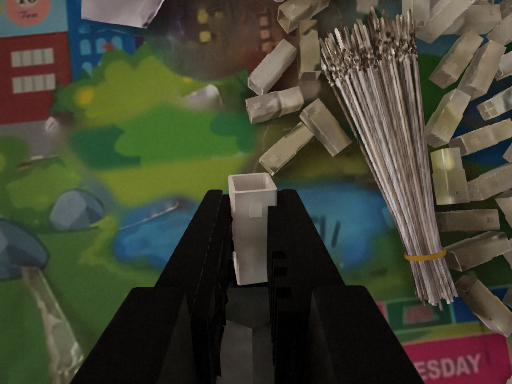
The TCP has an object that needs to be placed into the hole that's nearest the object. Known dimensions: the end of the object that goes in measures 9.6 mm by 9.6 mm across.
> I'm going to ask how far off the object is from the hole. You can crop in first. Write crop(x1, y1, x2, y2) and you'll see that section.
crop(160, 130, 380, 350)
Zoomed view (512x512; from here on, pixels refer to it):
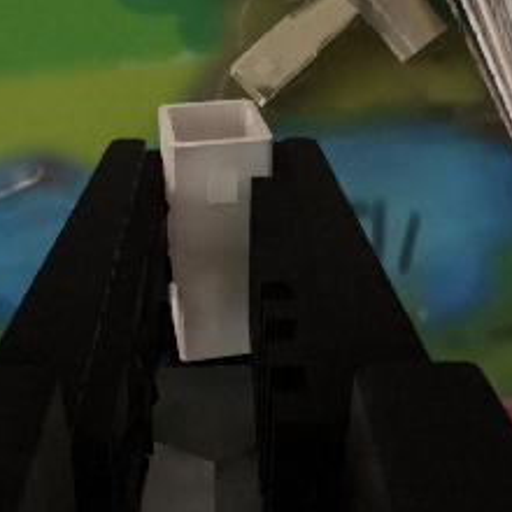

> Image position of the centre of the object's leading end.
[214, 328]

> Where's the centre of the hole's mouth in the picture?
[211, 340]

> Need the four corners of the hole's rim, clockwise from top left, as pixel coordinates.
[164, 318], [258, 316], [267, 365], [156, 367]

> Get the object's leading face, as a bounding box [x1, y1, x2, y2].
[171, 298, 260, 362]

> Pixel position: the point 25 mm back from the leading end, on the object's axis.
[213, 130]

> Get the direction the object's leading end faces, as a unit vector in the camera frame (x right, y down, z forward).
[0.00, 0.89, 0.45]

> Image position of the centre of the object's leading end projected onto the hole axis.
[211, 319]

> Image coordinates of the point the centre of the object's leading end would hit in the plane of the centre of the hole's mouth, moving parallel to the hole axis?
[214, 349]

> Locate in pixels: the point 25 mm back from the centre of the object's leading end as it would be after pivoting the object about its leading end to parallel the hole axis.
[211, 110]

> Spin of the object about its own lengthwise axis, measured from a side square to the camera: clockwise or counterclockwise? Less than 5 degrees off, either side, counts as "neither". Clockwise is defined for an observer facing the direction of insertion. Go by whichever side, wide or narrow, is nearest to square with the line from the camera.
Counterclockwise

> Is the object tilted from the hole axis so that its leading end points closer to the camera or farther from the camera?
Farther

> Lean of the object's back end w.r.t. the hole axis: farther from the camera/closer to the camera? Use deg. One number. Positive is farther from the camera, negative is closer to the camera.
-17

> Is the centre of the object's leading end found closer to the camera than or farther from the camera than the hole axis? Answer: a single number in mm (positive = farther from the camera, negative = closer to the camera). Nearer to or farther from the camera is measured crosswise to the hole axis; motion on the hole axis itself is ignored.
-2.2

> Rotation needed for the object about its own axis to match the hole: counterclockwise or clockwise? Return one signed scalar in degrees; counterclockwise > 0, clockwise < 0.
-9

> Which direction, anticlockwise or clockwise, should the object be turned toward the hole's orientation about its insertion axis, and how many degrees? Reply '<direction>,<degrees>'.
clockwise,9

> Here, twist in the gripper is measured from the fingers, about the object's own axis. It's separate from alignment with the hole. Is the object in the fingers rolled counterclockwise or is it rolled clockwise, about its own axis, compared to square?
Counterclockwise

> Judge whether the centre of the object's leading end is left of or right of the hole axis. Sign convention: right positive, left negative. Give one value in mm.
0.3

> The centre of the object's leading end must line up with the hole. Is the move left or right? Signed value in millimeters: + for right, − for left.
-0.3
